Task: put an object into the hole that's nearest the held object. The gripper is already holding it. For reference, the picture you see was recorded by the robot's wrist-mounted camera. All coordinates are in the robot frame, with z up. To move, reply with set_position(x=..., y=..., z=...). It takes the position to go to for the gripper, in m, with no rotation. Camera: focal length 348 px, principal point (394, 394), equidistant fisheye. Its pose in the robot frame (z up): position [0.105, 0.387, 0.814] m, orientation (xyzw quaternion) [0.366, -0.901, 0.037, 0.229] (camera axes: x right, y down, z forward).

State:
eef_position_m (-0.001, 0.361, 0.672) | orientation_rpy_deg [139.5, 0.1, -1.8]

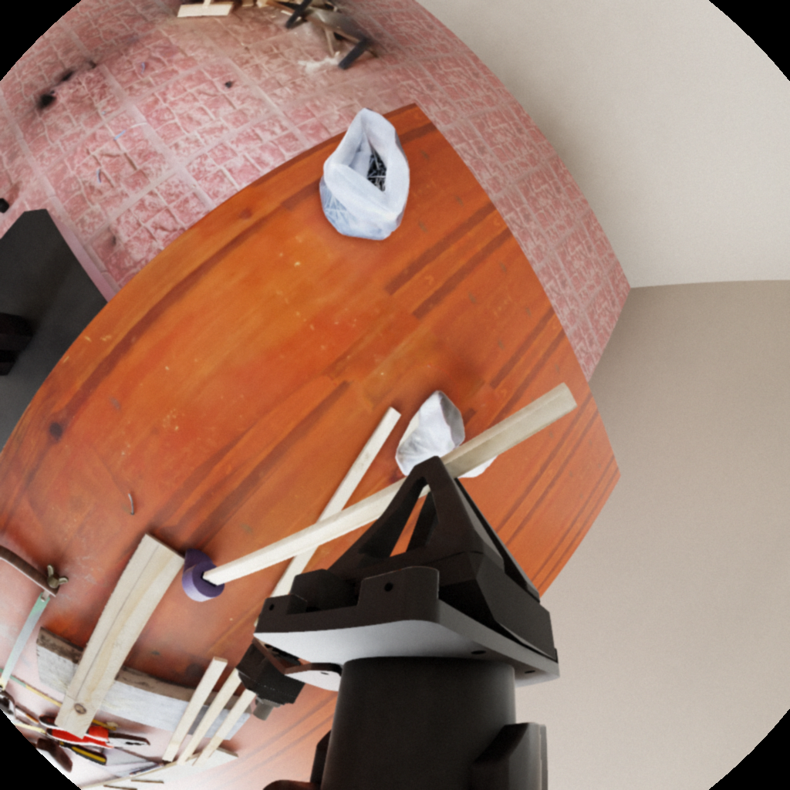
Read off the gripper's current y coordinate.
0.361
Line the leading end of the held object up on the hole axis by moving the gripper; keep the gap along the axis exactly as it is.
set_position(x=-0.001, y=0.361, z=0.672)
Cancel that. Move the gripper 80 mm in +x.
set_position(x=0.079, y=0.361, z=0.672)
